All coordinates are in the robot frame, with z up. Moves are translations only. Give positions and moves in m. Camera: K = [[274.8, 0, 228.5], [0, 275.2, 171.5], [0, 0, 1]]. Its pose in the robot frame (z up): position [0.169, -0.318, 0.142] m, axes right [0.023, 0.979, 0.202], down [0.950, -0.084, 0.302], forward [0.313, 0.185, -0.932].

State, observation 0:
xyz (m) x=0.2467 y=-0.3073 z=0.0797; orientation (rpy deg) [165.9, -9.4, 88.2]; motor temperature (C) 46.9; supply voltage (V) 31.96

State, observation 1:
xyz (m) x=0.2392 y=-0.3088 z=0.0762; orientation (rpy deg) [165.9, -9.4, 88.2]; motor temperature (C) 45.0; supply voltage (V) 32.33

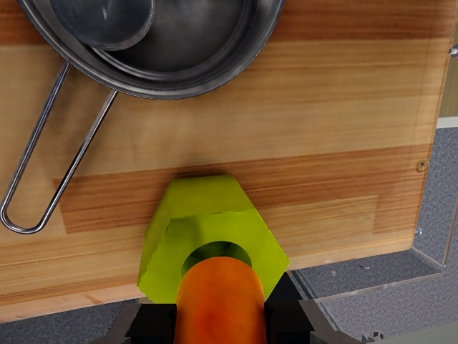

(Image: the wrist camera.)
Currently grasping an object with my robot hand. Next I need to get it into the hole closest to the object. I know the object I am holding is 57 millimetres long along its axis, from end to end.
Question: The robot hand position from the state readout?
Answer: x=0.2392 y=-0.3088 z=0.0762
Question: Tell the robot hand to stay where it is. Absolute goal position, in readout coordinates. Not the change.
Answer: x=0.2392 y=-0.3088 z=0.0762
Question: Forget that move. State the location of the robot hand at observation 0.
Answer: x=0.2467 y=-0.3073 z=0.0797
